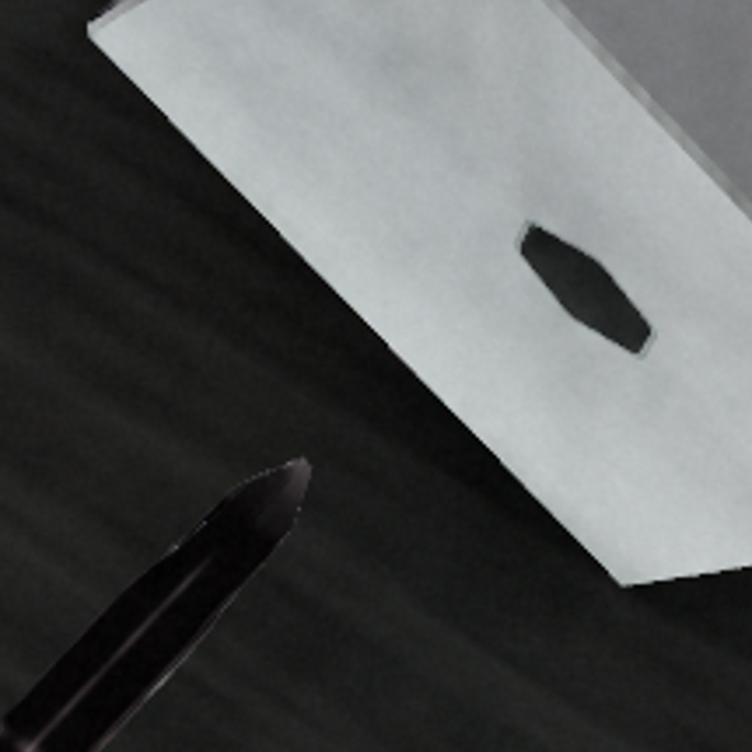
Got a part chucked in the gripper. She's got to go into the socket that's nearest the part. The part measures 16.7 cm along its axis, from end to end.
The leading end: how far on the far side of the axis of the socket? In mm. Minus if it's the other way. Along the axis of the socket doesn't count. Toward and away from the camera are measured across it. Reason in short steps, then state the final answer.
Leading end at x=305, y=462, socket at x=584, y=289
Gap along the axis ≈ 22.6 mm
Pushed straight in, it lands at x=542, y=210
Its miss has a component of 28.9 px nearer to the camera
Scale that way ≈ 5.07 px/mm
Offset = 28.9 / 5.07 = 5.7 mm
Answer: -5.7
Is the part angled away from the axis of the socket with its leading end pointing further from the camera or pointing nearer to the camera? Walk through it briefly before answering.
If it were straight, the part would be seen about 75° from end-on
It's seen about 72° from end-on
Its tail end leans 75 - 72 = 3° nearer to the camera, so its leading end points further from the camera
Answer: Further
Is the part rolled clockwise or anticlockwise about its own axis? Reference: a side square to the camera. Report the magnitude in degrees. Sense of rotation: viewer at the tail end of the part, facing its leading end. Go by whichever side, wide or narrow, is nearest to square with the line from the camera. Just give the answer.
Clockwise, 9°
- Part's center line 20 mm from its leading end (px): x=88, y=694
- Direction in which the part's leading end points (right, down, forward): [0.63, -0.67, 0.40]
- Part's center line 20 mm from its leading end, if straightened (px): x=84, y=696
